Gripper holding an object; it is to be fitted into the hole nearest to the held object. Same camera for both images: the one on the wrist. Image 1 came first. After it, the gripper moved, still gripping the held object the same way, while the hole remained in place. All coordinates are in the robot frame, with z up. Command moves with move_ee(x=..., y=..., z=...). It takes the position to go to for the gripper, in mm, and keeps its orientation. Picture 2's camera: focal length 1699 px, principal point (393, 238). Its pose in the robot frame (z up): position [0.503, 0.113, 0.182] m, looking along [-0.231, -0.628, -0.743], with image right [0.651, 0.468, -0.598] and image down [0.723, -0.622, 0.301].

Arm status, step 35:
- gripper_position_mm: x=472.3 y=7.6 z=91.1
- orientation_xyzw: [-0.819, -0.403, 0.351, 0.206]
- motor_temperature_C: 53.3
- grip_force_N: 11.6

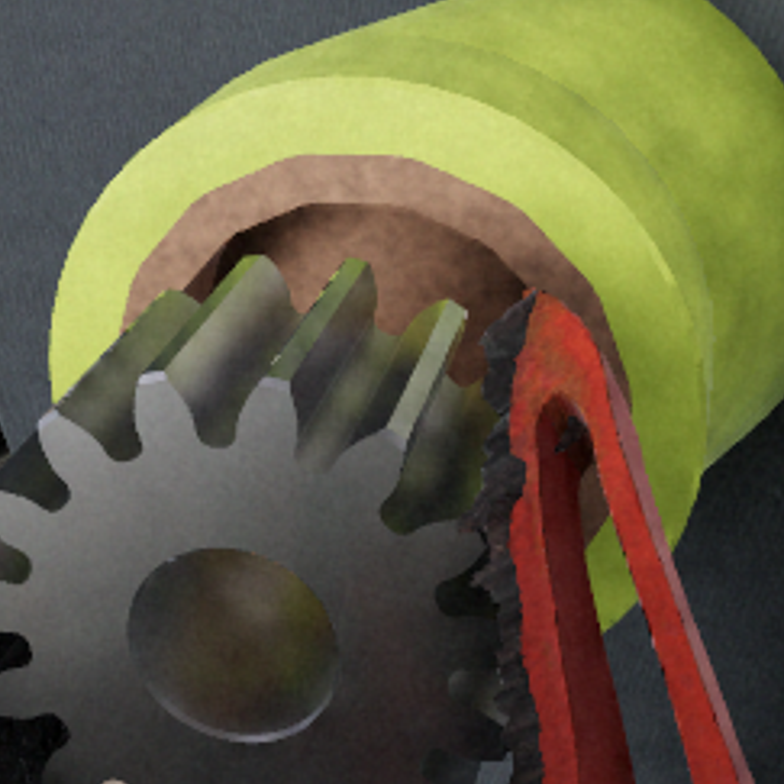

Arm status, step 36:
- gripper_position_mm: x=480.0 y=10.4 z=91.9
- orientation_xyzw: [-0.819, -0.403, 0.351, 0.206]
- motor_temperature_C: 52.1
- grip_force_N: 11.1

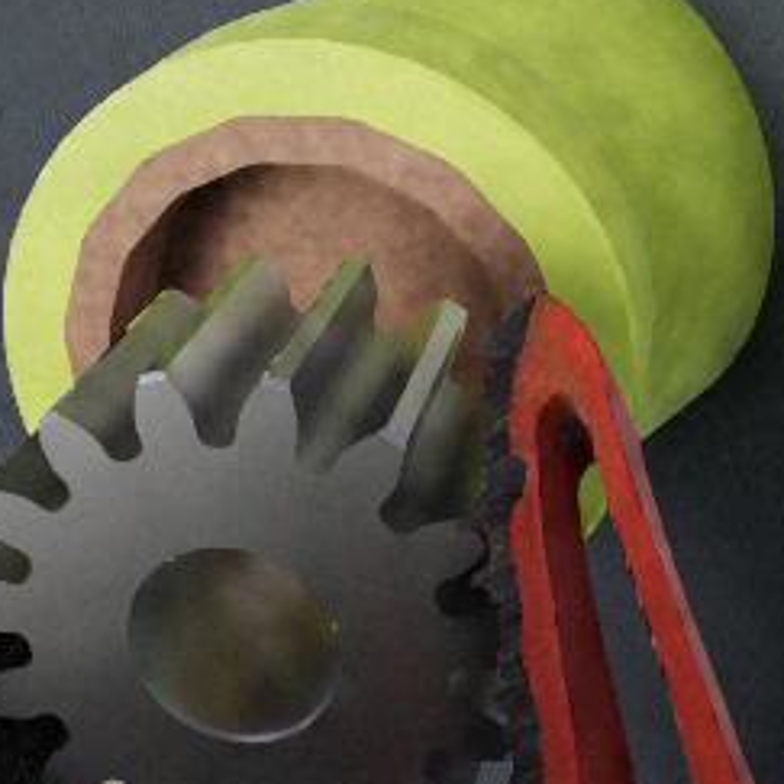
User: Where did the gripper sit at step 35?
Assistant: x=472.3 y=7.6 z=91.1
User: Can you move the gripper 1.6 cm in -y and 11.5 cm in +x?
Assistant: move_ee(x=595.0, y=-5.6, z=91.9)
